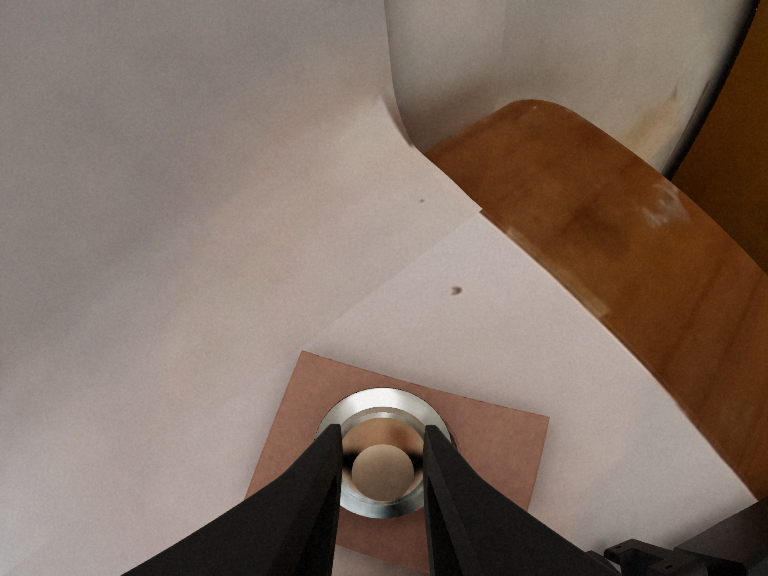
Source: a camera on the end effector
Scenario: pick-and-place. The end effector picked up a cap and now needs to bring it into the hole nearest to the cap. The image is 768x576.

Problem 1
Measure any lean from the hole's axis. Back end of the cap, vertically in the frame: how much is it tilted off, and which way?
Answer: 19°, down
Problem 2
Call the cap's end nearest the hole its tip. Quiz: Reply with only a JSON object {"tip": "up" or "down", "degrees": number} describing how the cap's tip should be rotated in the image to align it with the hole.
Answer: {"tip": "down", "degrees": 19}
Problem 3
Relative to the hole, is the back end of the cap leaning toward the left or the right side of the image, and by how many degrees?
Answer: Toward the right side, 6 degrees
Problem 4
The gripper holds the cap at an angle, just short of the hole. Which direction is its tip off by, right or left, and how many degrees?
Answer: Left, 6 degrees
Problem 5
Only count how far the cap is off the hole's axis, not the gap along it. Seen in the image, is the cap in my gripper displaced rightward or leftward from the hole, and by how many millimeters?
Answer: Leftward, 6.3 mm
